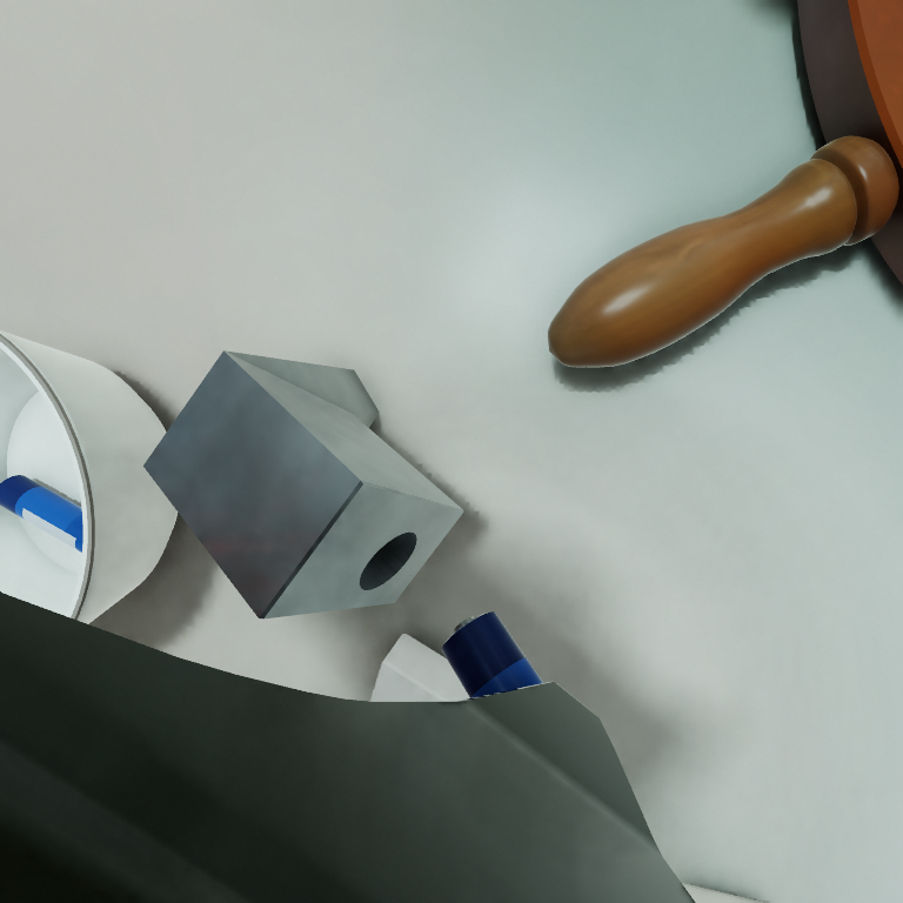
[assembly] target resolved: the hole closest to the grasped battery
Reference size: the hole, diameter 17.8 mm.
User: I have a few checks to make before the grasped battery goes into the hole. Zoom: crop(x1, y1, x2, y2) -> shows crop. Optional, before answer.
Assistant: crop(340, 480, 610, 750)
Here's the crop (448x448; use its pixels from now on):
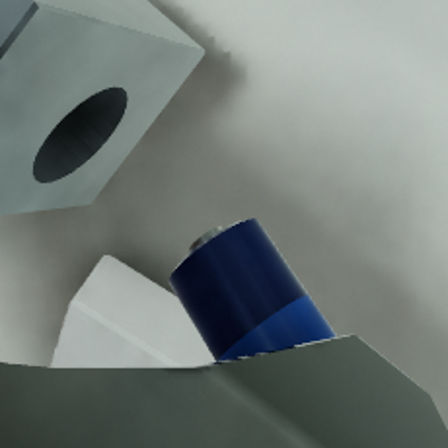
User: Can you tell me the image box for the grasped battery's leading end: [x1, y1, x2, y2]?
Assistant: [167, 210, 242, 265]
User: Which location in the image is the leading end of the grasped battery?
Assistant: (205,238)
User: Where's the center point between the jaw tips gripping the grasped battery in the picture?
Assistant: (277,382)
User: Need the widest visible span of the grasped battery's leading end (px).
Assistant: 91 px
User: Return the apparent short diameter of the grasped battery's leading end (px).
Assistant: 20 px
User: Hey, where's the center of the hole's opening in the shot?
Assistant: (81,135)
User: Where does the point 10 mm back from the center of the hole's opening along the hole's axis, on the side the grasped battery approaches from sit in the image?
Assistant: (128,182)
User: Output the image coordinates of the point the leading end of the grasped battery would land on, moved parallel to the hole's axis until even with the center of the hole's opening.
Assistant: (92,124)
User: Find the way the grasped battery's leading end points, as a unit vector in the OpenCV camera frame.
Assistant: [-0.54, -0.70, 0.47]
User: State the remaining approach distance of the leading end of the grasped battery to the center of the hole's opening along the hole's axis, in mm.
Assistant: 23.1 mm
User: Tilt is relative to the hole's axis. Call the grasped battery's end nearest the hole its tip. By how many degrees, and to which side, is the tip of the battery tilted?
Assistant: 12.3° to the right
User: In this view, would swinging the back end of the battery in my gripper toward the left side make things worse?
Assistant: Yes
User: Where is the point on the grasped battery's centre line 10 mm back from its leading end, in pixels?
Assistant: (248,305)
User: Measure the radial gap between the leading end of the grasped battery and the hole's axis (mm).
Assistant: 2.1 mm
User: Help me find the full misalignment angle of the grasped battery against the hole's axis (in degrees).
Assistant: 12.3 degrees
